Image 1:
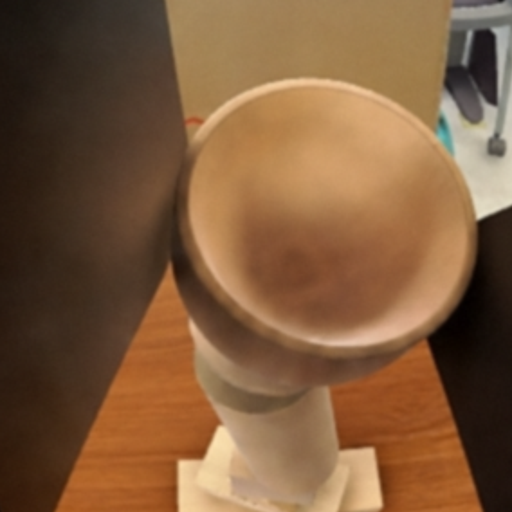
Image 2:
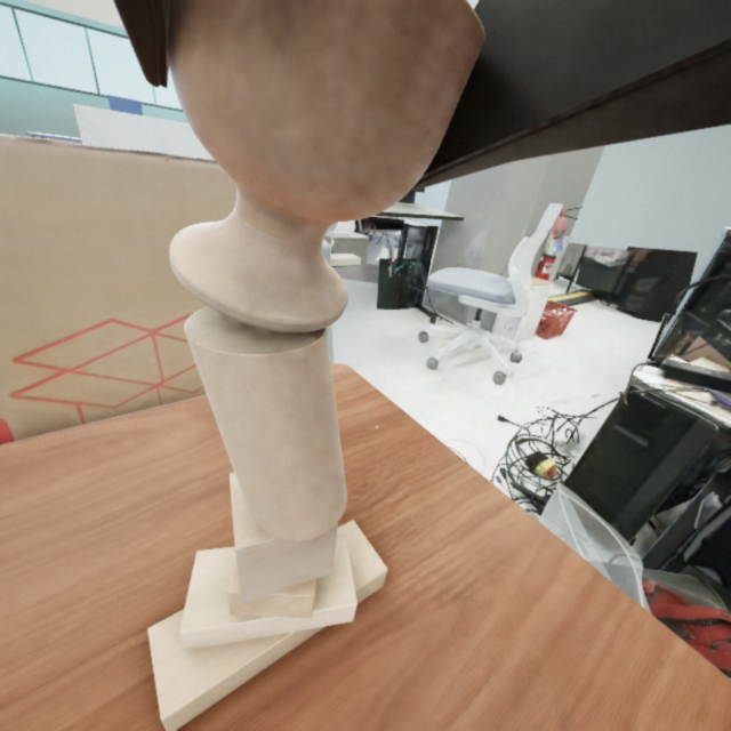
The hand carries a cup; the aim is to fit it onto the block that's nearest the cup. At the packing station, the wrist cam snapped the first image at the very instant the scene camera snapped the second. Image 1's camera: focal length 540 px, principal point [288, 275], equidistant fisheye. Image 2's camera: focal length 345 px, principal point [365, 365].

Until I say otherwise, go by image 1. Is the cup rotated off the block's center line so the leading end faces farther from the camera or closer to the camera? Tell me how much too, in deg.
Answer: 17° farther
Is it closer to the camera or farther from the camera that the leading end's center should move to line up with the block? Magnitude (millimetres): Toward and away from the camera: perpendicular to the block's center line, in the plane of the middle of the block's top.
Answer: 7.7 mm closer
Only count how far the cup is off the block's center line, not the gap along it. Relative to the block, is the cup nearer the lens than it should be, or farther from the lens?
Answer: Farther
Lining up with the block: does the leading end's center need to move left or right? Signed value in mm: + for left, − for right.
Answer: +4.4
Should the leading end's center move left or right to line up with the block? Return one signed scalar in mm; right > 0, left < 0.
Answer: -4.4
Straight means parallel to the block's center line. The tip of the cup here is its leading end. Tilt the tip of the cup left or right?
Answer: Right
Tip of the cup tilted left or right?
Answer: Left
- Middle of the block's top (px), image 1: [257, 355]
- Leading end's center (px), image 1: [273, 311]
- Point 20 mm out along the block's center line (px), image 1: [254, 311]
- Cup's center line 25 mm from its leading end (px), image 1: [294, 277]
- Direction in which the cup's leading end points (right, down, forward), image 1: [-0.19, 0.33, 0.92]
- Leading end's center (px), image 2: [265, 280]
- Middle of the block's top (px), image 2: [259, 322]
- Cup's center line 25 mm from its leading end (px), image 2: [294, 176]
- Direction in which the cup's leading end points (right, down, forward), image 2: [-0.41, 0.71, 0.58]
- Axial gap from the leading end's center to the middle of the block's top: 7.4 mm
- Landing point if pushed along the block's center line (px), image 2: [265, 308]
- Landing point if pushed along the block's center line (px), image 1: [274, 327]
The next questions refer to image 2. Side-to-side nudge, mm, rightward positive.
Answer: -1.6 mm
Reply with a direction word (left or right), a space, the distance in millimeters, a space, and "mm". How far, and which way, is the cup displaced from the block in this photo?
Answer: right 1.6 mm
